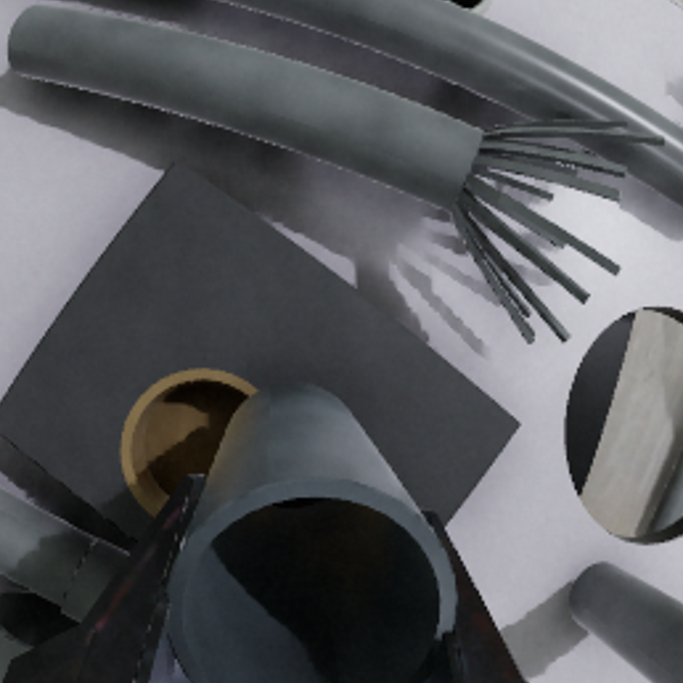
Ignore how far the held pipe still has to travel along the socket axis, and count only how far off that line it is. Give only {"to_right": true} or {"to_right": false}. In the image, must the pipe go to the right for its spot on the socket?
{"to_right": false}

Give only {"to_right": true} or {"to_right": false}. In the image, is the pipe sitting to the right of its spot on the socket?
{"to_right": true}

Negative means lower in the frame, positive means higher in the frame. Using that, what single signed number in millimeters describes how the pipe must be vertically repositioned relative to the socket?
-1.4 mm

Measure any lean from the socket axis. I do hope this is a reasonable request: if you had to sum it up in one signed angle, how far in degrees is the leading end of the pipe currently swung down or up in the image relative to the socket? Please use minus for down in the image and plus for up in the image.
+6.5°
